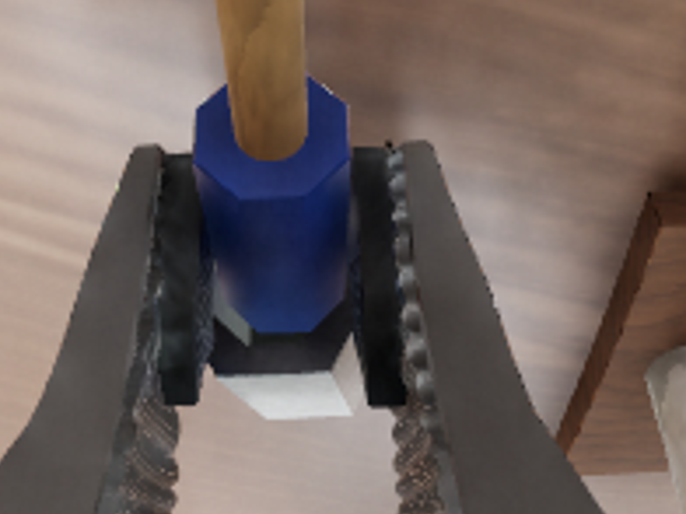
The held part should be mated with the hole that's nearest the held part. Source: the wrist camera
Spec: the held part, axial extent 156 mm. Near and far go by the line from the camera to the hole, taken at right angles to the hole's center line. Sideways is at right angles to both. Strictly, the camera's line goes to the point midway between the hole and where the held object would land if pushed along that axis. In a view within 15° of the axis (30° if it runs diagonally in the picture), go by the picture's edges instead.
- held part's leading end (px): (284, 280)
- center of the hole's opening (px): (271, 282)
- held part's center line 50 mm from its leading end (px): (262, 39)
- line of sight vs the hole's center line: 17°
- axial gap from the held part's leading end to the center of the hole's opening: 2.3 mm
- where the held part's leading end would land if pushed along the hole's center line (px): (286, 284)
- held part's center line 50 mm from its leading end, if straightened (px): (202, 116)

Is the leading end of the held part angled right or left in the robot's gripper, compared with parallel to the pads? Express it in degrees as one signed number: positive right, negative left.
1

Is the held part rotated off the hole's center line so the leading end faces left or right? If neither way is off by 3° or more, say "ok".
left

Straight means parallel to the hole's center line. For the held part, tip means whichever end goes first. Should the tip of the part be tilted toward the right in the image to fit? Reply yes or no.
yes

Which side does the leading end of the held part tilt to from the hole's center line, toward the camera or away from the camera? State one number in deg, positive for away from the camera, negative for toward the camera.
-5

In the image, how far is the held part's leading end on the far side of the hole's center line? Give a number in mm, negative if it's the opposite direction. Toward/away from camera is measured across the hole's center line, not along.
-1.1

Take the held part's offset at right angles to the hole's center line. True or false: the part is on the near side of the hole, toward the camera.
True

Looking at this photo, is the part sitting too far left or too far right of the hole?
It's sitting too far right.

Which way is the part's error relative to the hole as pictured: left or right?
Right
